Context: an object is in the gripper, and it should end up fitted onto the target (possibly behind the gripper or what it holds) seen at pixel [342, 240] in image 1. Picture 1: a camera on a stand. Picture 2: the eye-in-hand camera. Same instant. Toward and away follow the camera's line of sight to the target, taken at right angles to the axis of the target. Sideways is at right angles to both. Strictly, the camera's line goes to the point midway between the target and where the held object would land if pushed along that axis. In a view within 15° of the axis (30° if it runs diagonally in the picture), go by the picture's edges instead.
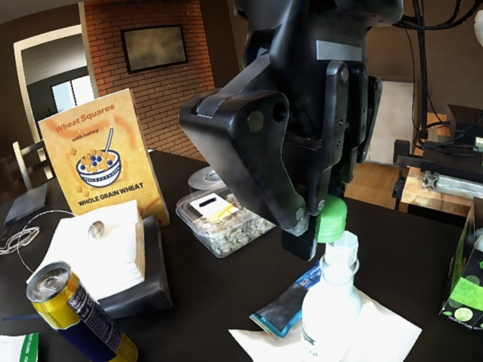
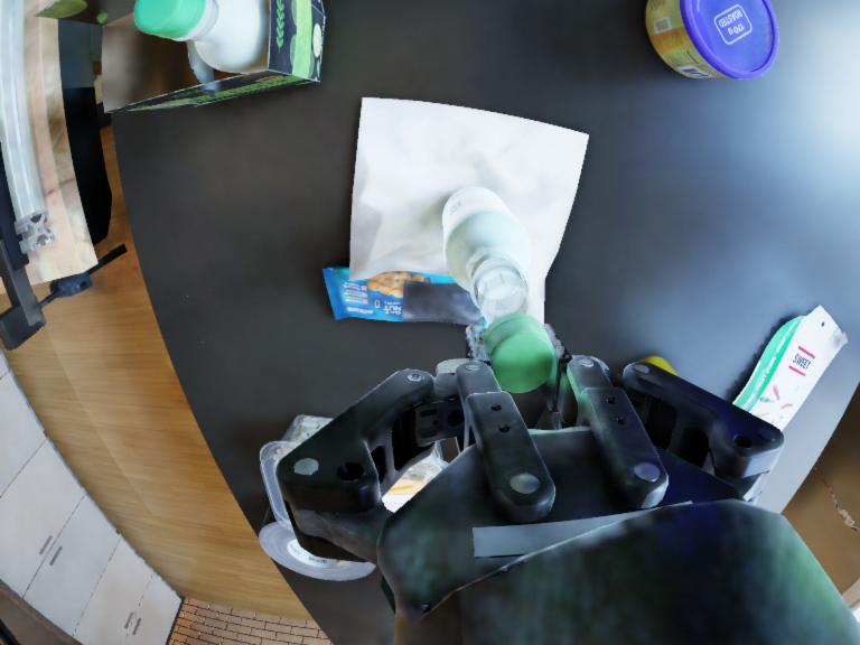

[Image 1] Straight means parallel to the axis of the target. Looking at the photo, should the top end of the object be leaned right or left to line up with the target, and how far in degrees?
Left, 3°

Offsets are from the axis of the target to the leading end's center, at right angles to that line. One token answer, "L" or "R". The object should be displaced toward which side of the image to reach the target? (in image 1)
R

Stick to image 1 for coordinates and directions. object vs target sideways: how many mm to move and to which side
12.1 mm, right

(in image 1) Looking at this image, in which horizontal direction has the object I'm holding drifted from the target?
To the left.

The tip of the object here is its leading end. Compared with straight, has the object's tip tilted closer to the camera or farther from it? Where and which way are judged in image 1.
Farther from the camera.

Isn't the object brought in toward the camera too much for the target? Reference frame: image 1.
No

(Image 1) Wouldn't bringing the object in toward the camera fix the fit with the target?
Yes
